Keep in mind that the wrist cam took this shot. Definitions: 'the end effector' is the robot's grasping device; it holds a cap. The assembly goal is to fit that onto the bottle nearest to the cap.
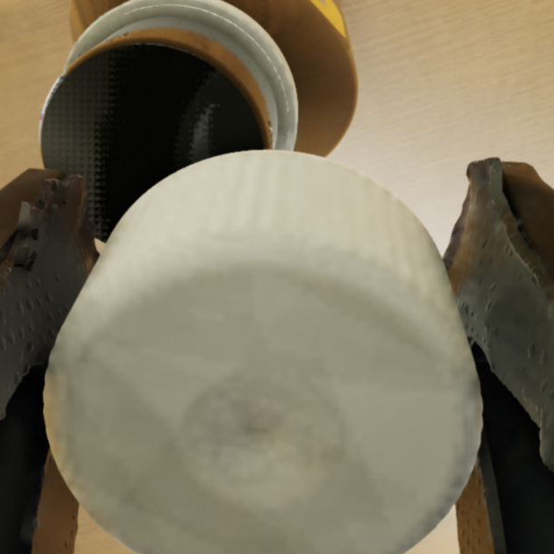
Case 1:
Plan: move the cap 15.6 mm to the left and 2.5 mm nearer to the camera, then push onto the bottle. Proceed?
Yes. It's already straight, so go ahead.
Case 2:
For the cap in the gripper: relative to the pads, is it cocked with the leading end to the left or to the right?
right
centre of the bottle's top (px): [152, 157]
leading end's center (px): [271, 317]
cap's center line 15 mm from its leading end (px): [259, 435]
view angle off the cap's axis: 31.6 deg
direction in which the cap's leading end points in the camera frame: [0.04, -0.39, 0.92]
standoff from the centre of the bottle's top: 19.1 mm
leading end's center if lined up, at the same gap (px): [103, 233]
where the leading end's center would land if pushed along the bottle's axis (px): [282, 225]
